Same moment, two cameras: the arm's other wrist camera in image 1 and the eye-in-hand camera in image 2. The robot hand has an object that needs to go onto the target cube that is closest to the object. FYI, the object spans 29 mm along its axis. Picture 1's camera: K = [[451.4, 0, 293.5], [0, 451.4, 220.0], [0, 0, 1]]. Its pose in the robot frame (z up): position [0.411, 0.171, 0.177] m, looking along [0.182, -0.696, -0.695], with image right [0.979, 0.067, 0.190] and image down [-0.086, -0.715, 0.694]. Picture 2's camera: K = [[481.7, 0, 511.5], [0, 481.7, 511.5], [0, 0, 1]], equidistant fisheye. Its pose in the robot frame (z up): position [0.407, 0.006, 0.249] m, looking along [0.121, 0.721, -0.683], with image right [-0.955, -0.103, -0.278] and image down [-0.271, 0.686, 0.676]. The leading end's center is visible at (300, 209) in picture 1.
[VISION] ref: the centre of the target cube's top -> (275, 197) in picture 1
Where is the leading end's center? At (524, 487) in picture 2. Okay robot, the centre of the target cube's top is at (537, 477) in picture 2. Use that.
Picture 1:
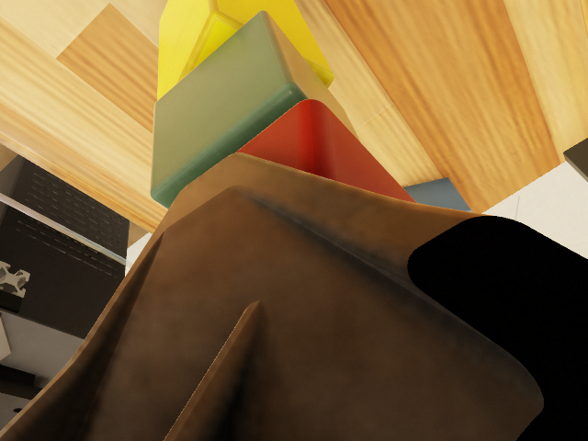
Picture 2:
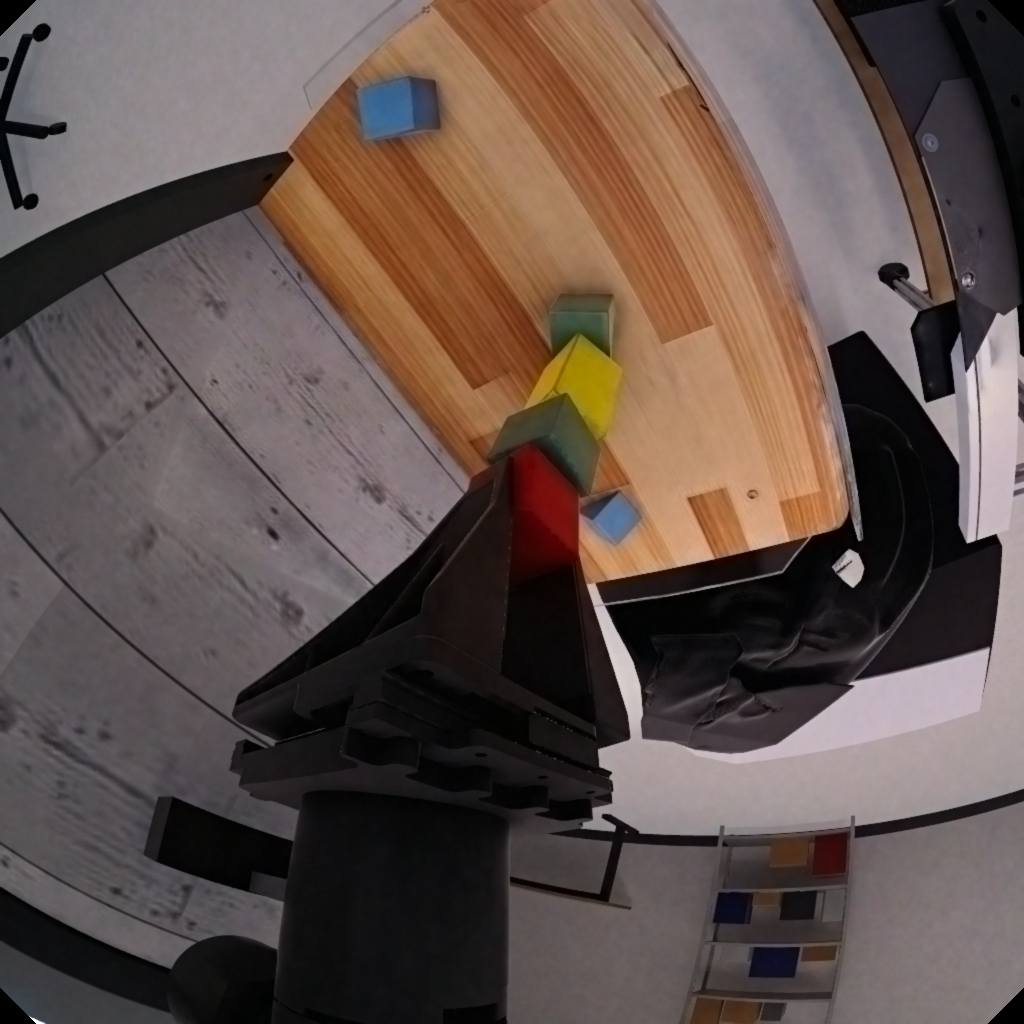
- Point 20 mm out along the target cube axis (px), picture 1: (299, 293)
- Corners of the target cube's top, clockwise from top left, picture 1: (145, 198), (293, 81), (389, 195), (263, 276)
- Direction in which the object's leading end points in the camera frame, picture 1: [-0.01, -0.69, 0.72]
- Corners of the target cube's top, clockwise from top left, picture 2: (483, 458), (551, 432), (592, 496), (525, 515)
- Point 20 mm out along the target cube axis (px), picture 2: (522, 515)
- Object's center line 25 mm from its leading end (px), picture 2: (518, 540)
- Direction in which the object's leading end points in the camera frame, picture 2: [0.10, -0.72, 0.69]
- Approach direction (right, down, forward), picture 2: [0.28, -0.68, 0.68]
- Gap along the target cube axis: 0.50 cm
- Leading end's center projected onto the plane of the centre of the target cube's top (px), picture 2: (528, 478)
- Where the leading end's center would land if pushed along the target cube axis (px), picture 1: (294, 188)
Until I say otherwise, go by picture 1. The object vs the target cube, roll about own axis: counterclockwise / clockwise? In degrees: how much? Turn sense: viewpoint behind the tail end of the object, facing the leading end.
Counterclockwise, 4.9°
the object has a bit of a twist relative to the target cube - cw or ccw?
ccw
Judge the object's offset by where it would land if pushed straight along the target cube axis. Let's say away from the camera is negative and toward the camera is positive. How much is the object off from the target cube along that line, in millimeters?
+0.7 mm
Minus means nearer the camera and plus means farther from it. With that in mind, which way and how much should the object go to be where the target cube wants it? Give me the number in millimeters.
+0.7 mm
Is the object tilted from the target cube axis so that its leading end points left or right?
Right
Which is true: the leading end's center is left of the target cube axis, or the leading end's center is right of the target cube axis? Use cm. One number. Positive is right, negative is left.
0.35
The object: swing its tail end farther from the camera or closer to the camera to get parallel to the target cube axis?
Farther
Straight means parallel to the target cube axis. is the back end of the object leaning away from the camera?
no
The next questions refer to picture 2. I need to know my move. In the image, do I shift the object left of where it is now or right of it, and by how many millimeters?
Right of it, 2.9 mm
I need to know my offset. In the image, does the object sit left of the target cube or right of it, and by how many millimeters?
Left of it, 2.9 mm
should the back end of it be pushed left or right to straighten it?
left
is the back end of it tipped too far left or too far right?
right
